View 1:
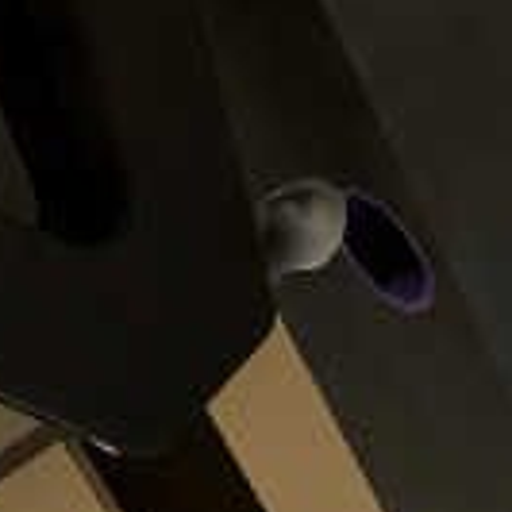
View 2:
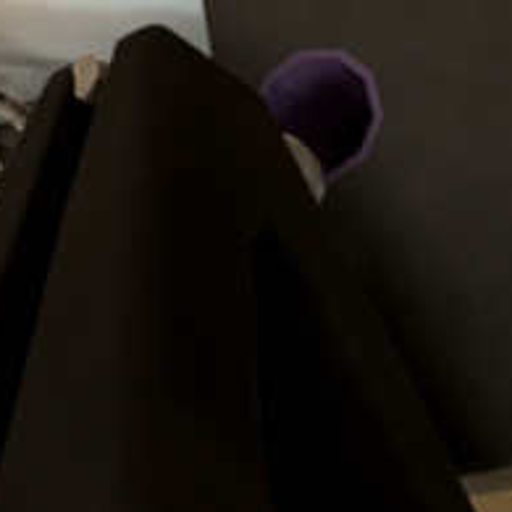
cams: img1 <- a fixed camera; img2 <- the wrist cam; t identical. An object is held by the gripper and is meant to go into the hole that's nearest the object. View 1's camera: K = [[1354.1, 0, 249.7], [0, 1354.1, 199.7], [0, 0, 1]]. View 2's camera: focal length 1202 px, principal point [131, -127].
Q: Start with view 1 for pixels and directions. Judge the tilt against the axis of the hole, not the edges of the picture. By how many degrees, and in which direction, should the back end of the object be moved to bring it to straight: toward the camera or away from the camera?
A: 7°, away from the camera
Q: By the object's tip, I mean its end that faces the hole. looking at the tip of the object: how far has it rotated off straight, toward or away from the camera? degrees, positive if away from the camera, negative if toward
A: +7°
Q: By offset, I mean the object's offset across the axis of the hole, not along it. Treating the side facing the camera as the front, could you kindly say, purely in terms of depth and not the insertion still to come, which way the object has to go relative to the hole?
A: Toward the back
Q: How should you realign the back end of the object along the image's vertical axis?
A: Tilt it up
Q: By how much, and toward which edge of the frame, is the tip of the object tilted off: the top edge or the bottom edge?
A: 11° toward the top edge
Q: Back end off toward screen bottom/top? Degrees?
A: Toward screen bottom, 11°
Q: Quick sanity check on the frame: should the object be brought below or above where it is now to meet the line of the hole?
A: Below
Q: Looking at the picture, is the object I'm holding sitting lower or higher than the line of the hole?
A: higher
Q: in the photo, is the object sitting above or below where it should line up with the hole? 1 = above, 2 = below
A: 1
